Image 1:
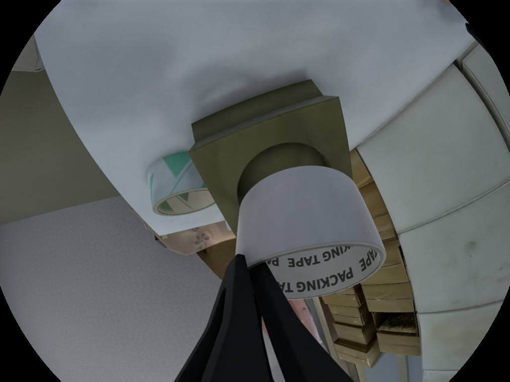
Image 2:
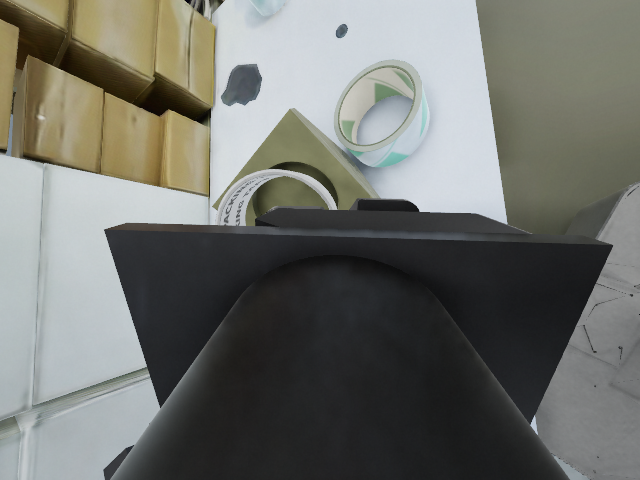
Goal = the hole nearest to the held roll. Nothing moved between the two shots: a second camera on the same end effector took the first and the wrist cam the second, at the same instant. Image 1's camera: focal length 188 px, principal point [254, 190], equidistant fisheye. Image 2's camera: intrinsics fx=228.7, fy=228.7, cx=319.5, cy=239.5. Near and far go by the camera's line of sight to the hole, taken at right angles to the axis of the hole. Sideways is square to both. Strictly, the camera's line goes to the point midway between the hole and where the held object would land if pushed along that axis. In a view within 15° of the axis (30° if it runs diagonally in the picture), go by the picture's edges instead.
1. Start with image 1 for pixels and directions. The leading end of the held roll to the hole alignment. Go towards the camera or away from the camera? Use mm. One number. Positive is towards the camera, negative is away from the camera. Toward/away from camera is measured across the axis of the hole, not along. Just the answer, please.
-0.5
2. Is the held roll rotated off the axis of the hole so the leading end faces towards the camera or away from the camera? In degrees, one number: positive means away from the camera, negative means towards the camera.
-10
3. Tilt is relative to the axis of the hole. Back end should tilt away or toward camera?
toward
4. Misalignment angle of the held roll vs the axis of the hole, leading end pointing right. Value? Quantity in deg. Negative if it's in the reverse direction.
13
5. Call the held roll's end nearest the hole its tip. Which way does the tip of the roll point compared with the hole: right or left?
Right
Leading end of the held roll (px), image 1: [301, 215]
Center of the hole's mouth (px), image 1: [288, 192]
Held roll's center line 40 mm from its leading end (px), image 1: [310, 271]
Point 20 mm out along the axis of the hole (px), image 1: [295, 205]
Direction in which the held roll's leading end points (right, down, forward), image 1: [0.02, -0.69, 0.73]
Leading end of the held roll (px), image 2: [289, 222]
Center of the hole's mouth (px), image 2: [295, 206]
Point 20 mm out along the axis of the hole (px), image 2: [292, 214]
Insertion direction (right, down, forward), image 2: [0.05, -0.51, 0.86]
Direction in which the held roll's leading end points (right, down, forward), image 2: [0.05, -0.26, 0.96]
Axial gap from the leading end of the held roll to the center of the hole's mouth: 33.6 mm
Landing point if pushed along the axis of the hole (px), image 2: [295, 207]
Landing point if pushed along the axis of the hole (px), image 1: [288, 191]
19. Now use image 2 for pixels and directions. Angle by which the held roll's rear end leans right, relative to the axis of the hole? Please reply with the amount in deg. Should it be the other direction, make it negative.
-6
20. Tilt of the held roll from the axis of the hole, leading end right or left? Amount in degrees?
Right, 6 degrees
